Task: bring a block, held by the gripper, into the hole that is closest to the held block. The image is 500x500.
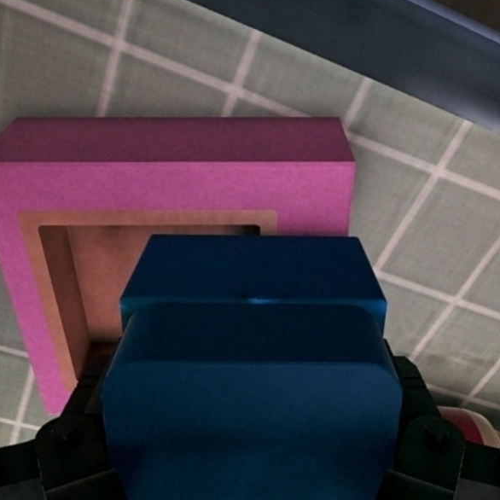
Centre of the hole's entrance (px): (160, 310)
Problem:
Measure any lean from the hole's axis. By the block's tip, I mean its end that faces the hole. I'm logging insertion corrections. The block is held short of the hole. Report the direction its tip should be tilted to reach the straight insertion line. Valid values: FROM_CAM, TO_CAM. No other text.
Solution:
TO_CAM
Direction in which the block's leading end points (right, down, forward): [-0.02, -0.37, 0.93]
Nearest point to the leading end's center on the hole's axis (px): (157, 323)
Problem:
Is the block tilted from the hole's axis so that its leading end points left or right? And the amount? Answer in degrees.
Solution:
Right, 1.5°
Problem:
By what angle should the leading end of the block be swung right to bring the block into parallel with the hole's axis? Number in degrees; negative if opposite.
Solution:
-1.5
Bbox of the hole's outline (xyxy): [36, 224, 260, 382]
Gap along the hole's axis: 6.3 mm
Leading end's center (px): (253, 325)
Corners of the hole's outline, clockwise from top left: (36, 225), (260, 224), (260, 380), (76, 382)
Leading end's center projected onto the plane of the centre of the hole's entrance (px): (254, 312)
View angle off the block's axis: 32.1°
